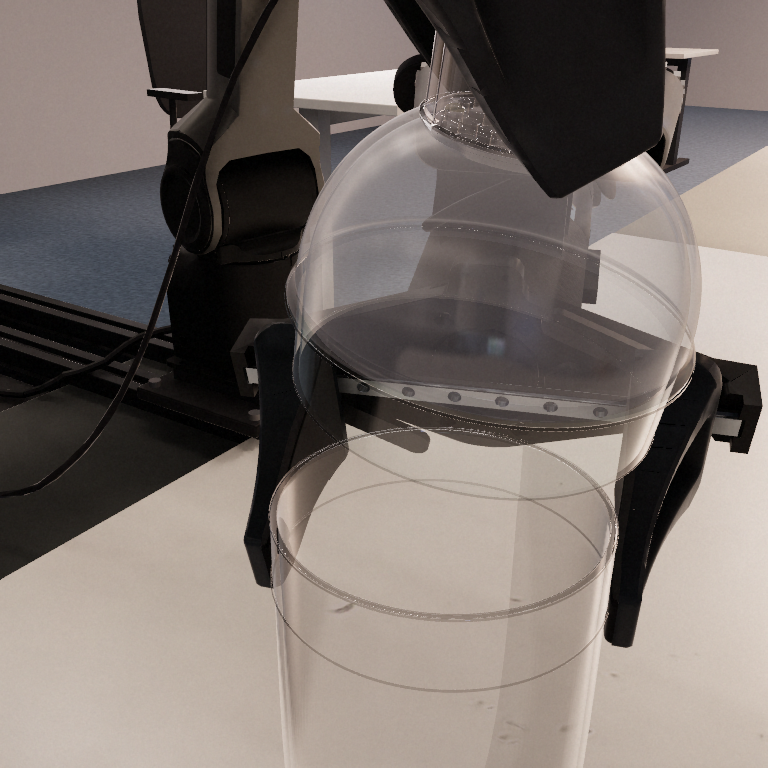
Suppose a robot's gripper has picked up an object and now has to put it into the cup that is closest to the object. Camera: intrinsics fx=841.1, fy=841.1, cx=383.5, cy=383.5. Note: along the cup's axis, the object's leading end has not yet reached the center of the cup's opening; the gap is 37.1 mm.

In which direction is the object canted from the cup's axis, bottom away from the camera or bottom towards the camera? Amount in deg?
Away, 8°
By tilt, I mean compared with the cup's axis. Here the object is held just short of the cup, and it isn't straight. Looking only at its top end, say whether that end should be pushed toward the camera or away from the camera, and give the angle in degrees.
Away from the camera, 8°
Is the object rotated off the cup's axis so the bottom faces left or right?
Left
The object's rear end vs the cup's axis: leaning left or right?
Right
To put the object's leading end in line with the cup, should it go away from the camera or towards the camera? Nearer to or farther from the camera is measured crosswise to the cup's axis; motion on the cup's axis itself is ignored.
Away
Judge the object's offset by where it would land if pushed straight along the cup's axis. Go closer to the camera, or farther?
Farther.
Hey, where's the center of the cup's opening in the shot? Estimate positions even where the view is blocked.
[441, 505]
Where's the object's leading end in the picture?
[473, 380]
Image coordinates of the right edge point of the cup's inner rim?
[609, 515]
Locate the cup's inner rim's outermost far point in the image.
[447, 429]
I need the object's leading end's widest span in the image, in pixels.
368 px
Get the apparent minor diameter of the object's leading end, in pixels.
194 px
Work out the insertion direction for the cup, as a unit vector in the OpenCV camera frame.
[-0.01, 0.91, 0.41]
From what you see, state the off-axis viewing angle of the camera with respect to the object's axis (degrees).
59°
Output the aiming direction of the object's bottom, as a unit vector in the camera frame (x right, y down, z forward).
[-0.12, 0.83, 0.54]
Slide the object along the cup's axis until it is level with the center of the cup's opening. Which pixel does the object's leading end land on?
[465, 519]
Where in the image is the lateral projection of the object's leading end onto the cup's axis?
[447, 369]
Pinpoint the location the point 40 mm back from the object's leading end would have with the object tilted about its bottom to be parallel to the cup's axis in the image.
[482, 202]
